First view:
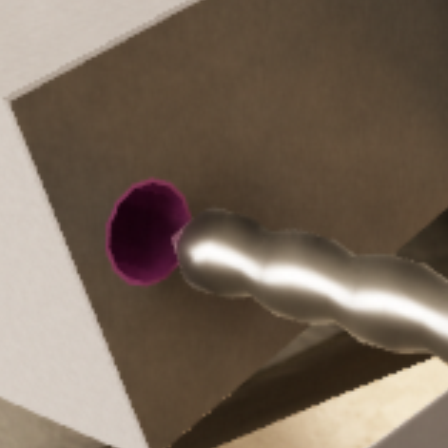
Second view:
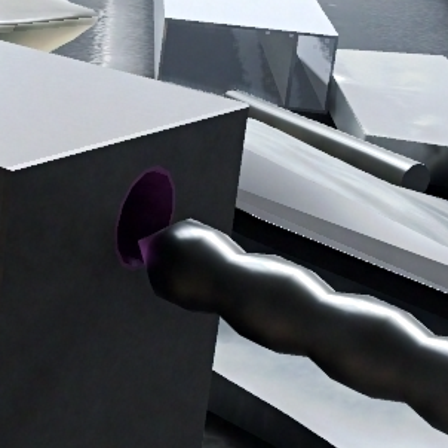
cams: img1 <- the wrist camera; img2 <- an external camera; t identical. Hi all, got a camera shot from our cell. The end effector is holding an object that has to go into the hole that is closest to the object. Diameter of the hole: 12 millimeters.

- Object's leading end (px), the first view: (171, 237)
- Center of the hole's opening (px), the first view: (149, 232)
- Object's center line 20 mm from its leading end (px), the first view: (303, 276)
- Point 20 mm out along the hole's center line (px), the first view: (272, 265)
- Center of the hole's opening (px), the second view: (145, 218)
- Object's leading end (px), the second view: (137, 240)
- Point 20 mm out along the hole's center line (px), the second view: (294, 266)
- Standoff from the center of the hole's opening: 0 mm
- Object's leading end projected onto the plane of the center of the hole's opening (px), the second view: (134, 239)
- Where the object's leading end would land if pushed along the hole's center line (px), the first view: (168, 236)

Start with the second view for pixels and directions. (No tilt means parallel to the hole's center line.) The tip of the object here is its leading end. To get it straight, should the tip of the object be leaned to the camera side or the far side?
Lean it 3° to the camera side.

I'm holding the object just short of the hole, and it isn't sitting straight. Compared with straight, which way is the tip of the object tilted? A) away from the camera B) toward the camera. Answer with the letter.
A

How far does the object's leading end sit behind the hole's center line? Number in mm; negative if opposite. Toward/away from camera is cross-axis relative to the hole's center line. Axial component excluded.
-1

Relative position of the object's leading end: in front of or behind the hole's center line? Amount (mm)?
1 mm in front

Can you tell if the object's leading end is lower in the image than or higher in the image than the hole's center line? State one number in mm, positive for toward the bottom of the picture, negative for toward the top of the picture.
3

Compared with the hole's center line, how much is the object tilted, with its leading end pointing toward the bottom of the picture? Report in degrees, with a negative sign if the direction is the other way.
-5
